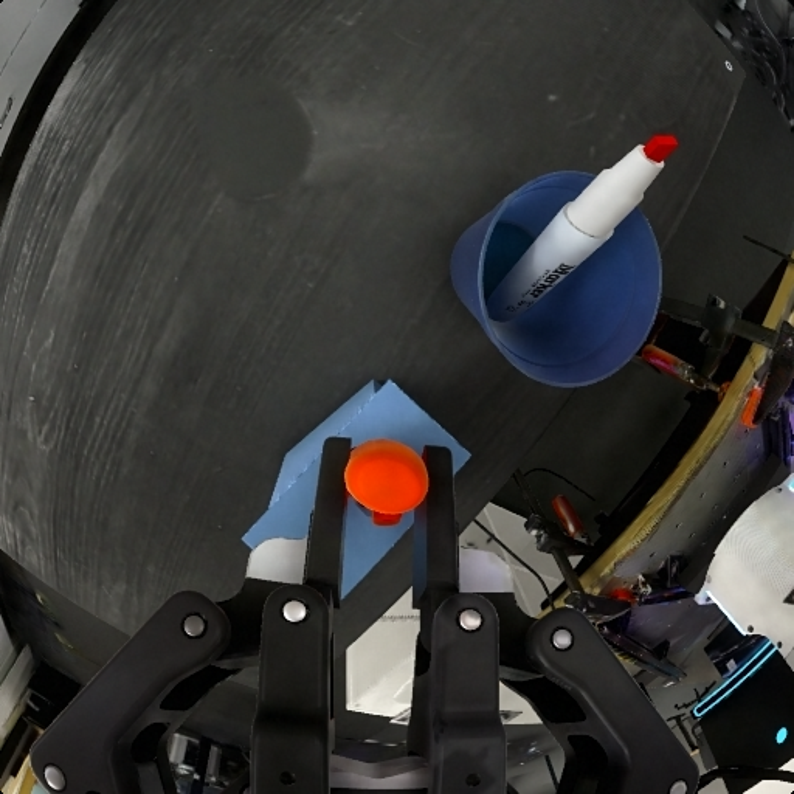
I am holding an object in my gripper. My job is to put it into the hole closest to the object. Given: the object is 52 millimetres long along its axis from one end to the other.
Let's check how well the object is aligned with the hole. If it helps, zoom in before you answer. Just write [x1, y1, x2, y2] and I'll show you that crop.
[300, 360, 490, 550]
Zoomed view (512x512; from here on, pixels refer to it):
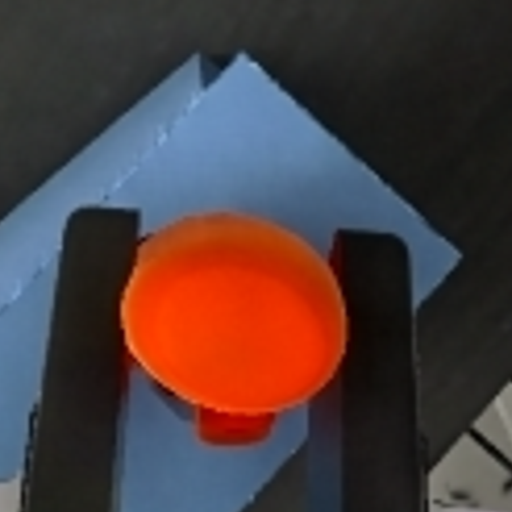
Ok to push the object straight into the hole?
Not yet. Swing the object's rear end 5 degrees right and 3 degrees up in the image, pivoting on its leading end. Move the object 3.1 mm down in the image. Then slide it straight in.
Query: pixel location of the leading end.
(219, 287)
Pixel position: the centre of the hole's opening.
(208, 312)
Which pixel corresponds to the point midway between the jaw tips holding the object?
(227, 283)
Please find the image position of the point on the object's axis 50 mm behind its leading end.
(242, 343)
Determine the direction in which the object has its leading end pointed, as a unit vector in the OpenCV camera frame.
[-0.08, 0.10, 0.99]
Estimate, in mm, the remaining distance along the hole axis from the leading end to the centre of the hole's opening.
Hard to tell when looking along the axis: about 0 to 13 mm. A side view would help.
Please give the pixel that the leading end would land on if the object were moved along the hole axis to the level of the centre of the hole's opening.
(218, 287)
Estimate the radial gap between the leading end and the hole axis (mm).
3.3 mm
